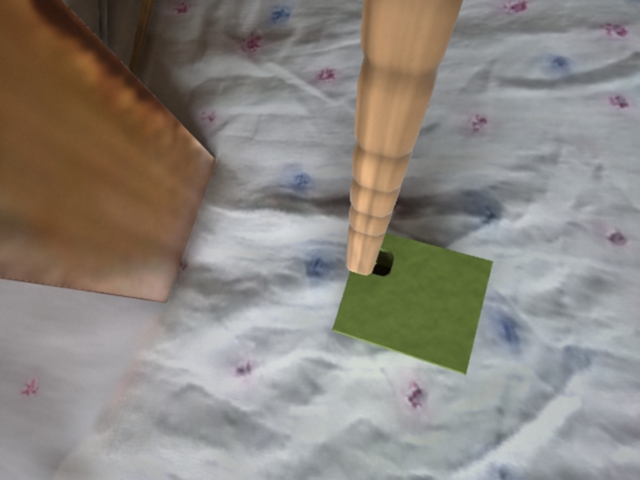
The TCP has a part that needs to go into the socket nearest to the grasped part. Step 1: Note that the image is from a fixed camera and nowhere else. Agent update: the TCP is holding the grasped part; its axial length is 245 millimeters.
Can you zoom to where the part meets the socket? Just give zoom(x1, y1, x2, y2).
zoom(320, 210, 420, 310)
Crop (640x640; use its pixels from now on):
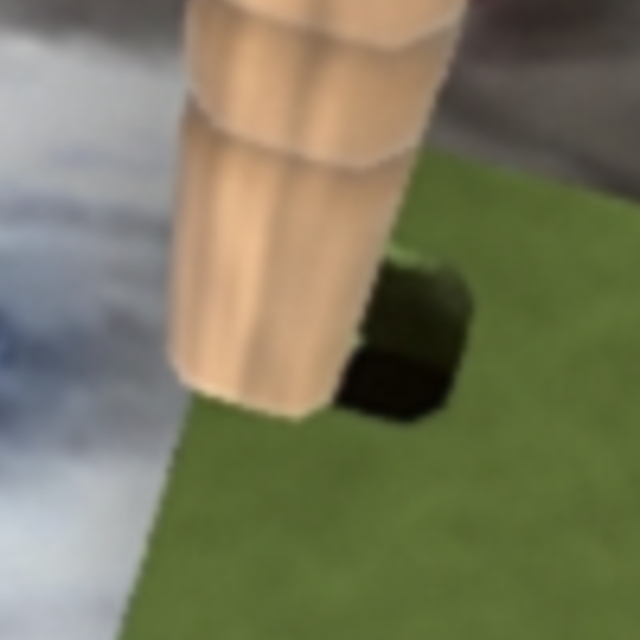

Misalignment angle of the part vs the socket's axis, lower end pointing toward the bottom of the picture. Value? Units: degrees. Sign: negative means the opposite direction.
6

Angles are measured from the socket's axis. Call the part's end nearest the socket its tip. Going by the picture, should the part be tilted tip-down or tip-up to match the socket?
tip-up

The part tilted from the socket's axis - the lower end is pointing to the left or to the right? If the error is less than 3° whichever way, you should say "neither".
Left

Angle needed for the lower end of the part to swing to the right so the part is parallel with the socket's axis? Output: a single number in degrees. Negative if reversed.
7

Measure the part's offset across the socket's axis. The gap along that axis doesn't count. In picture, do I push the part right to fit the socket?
Yes

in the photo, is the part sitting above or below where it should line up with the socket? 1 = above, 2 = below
2
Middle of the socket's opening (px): (378, 329)
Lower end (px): (263, 325)
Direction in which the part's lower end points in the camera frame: [0.04, 0.33, 0.94]
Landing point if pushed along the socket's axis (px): (283, 385)
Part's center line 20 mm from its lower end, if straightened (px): (226, 214)
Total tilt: 9°
